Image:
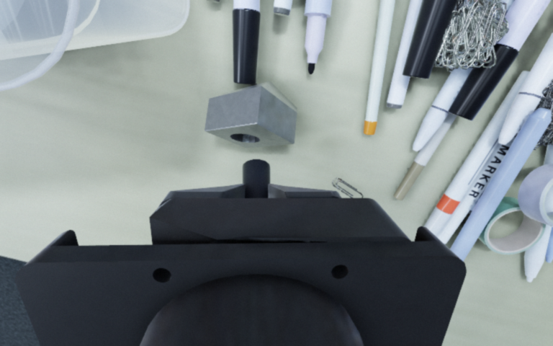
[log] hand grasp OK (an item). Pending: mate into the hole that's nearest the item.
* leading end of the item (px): [256, 166]
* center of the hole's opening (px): [245, 138]
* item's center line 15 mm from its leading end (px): [256, 187]
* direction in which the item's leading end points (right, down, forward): [-0.05, -0.84, 0.54]
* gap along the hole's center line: 17.0 mm
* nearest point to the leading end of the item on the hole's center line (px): [242, 164]
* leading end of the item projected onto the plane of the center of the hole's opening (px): [258, 141]
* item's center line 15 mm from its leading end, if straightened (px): [253, 189]

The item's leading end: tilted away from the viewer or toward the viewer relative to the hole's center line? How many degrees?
23.8 deg away

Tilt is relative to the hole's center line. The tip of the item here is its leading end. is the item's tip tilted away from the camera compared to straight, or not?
yes

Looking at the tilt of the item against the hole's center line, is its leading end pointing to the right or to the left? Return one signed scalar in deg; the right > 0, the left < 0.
-5.0

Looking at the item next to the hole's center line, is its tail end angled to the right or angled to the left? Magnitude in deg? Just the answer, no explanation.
5.0 deg right

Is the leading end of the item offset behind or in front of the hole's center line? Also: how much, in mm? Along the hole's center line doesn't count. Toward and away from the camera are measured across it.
Hard to tell from this view: probably between 2.0 mm in front and 8.0 mm behind. A closer look or another angle would help.
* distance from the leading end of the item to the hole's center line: 10.1 mm
